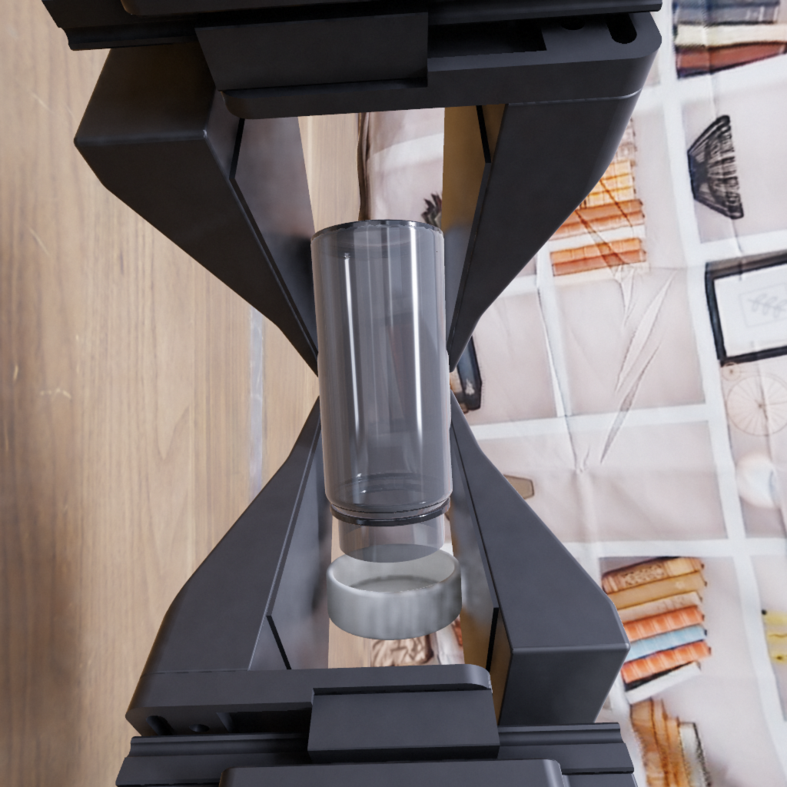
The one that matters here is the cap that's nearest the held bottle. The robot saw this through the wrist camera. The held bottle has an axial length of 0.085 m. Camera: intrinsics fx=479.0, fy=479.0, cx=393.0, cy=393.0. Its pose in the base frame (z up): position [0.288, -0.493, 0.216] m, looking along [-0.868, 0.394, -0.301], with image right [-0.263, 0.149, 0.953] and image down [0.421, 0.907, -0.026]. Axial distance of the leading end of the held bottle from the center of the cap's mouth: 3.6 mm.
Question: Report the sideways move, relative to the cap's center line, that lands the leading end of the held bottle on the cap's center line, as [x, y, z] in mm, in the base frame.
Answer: [8.4, -3.7, 3.1]

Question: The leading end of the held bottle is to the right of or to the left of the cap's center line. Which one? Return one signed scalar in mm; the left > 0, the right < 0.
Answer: 0

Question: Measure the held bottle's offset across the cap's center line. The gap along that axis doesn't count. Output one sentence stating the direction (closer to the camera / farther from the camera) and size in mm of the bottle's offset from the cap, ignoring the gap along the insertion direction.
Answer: The bottle is 10 mm farther from the camera.

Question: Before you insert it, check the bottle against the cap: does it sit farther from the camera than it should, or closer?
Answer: Farther

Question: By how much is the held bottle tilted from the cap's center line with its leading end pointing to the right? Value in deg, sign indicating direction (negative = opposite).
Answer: 0

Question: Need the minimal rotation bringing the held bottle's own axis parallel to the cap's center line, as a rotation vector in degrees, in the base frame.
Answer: [1, 0, -3]

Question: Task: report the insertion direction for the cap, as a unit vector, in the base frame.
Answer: [0.39, 0.92, 0.01]

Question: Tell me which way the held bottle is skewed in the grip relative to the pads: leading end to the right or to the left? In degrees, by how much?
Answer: 0°

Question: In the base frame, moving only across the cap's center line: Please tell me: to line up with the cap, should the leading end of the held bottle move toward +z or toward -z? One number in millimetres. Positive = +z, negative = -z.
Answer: 3
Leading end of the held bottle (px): (392, 540)
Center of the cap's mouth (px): (393, 565)
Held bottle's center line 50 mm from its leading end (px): (383, 365)
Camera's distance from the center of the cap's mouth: 13.6 cm
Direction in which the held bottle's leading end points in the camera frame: [0.05, 1.00, 0.08]
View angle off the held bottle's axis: 69°
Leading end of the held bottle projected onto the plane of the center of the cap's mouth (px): (392, 552)
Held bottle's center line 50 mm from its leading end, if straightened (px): (384, 365)
